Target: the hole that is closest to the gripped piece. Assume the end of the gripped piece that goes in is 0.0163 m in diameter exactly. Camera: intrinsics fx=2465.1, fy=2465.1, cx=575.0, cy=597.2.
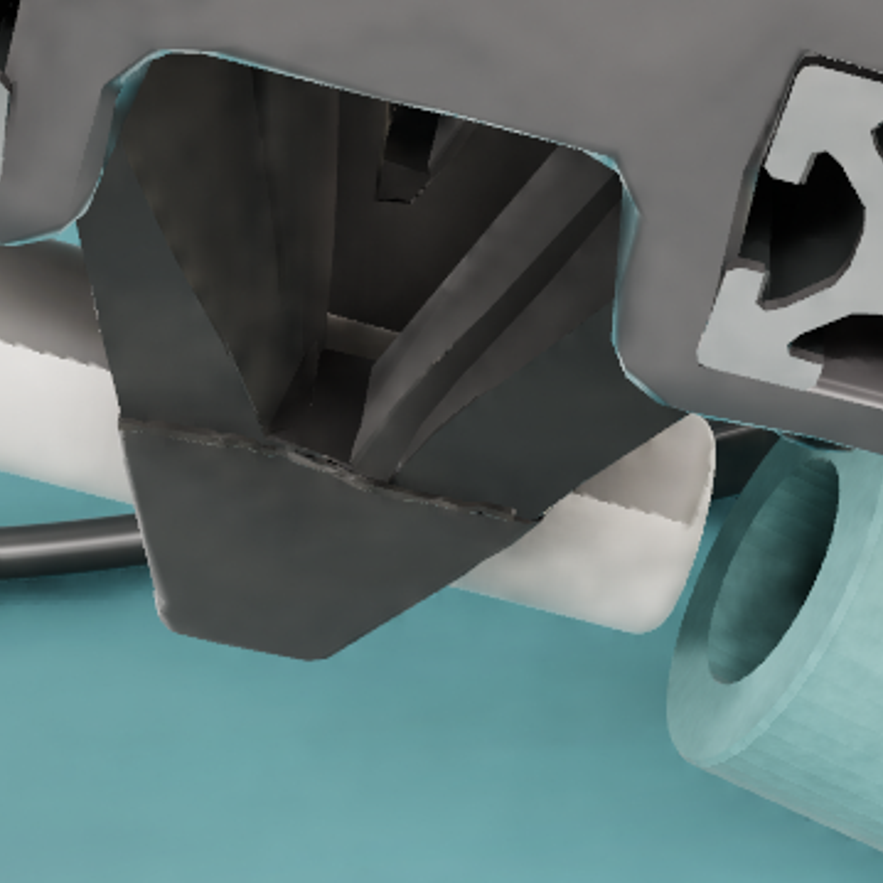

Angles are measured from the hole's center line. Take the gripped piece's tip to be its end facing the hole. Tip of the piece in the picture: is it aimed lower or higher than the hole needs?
higher
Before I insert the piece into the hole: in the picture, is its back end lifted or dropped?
Dropped
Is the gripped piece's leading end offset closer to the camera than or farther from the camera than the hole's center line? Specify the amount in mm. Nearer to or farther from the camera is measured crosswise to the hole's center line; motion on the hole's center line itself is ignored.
farther, 0.5 mm
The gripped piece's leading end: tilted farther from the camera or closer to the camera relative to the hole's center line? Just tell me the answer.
closer
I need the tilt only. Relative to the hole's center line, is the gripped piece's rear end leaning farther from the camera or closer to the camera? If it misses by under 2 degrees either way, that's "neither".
farther
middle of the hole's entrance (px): (771, 570)
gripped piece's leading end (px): (686, 529)
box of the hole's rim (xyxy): [707, 457, 839, 684]
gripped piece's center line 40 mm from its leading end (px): (127, 377)
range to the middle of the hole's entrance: 17.5 cm
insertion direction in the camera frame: [0.87, 0.41, 0.27]
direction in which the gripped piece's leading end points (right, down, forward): [0.96, 0.25, 0.14]
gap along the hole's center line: 6.9 mm
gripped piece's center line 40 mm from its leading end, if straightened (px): (165, 275)
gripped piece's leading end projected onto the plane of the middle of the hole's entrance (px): (769, 569)
